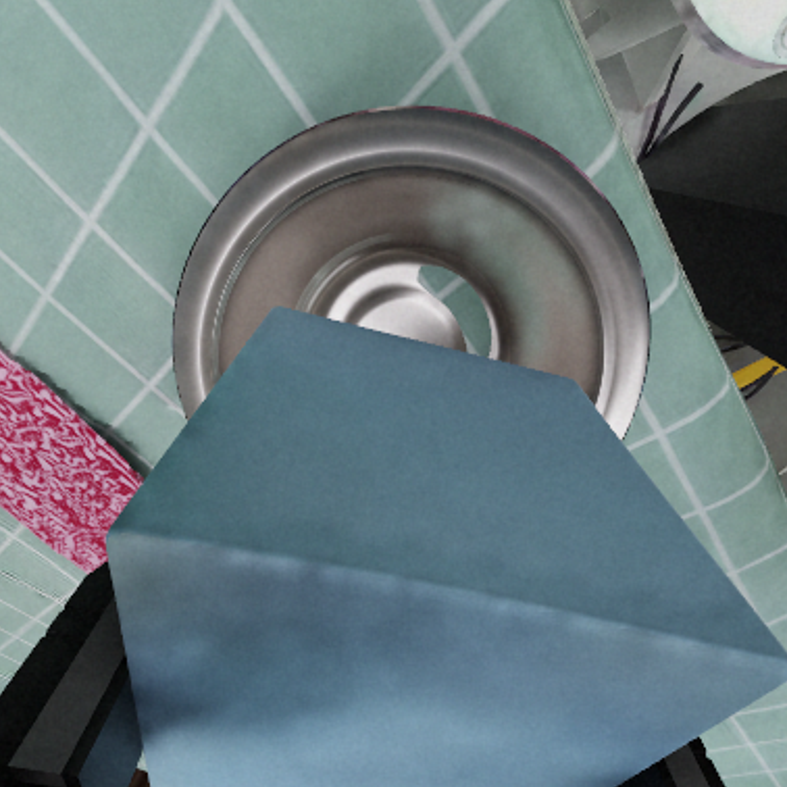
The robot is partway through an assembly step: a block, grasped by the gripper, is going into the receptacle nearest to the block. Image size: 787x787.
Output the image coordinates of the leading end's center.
[387, 474]

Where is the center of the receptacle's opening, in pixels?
[395, 408]

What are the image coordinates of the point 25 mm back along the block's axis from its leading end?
[386, 541]

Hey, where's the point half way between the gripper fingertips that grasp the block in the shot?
[386, 607]

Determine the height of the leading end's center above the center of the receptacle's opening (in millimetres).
25.8

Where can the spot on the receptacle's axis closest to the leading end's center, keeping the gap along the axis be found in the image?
[391, 456]

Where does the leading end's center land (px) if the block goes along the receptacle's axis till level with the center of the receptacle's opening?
[392, 425]

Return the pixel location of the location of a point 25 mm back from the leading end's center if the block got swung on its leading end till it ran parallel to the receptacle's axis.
[380, 541]

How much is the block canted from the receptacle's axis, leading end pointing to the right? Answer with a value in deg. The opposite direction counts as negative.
-3

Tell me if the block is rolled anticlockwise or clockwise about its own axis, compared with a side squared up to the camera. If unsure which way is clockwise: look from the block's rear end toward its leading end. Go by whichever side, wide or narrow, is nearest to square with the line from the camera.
Clockwise

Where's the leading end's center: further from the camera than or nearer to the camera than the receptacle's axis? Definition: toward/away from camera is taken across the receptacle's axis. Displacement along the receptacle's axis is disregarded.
Further

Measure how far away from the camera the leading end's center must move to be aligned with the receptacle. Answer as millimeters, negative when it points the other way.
-5.6
